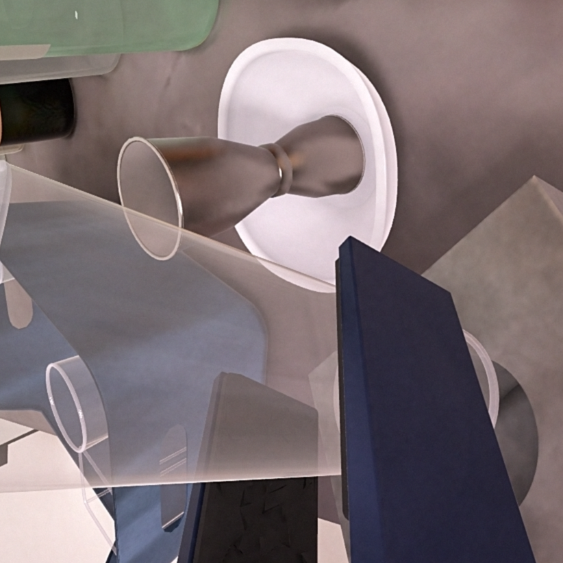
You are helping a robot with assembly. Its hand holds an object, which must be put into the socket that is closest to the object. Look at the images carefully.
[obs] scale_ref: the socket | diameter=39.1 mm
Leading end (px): (441, 396)
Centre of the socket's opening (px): (465, 437)
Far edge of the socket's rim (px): (407, 425)
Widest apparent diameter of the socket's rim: 174 px
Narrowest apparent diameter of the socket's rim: 131 px
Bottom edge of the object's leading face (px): (435, 472)
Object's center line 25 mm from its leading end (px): (365, 383)
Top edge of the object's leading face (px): (448, 325)
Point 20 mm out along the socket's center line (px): (408, 429)
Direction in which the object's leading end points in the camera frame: [0.77, 0.29, 0.57]
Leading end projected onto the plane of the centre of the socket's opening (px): (462, 400)
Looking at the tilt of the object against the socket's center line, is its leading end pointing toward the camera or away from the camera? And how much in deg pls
0°
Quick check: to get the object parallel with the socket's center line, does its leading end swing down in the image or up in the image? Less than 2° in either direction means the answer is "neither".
neither
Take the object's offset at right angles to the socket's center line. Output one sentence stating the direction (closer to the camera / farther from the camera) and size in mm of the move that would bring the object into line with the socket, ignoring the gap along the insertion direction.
Move it 2.2 mm closer to the camera.
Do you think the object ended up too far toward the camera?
No
